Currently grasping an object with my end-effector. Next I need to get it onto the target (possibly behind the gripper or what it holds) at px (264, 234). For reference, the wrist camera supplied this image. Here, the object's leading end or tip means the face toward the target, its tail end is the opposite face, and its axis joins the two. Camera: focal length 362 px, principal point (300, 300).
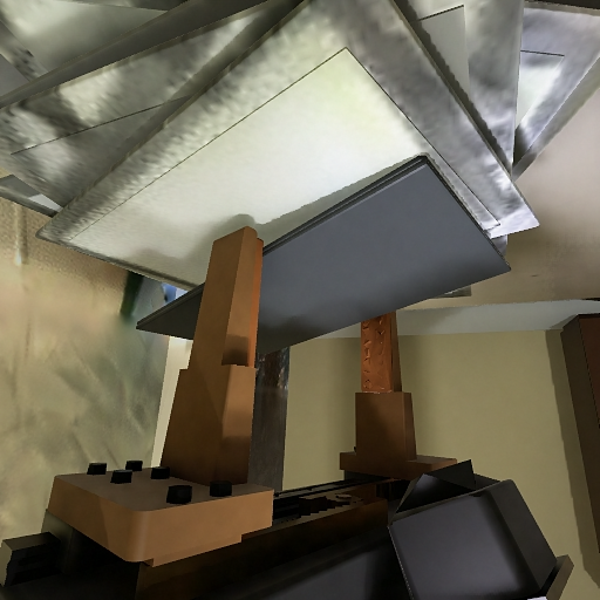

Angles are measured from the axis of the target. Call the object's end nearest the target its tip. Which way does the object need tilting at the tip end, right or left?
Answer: Right
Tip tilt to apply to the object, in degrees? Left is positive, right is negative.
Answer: -7°
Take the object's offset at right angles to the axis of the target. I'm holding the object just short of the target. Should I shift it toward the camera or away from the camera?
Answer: I should shift it toward the camera.
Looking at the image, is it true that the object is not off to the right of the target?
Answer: No
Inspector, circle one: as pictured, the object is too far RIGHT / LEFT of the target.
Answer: Right
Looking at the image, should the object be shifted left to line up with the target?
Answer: Yes
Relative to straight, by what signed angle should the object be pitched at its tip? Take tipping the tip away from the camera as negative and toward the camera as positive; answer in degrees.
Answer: +7°
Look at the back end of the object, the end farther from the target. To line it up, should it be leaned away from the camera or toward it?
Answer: Away
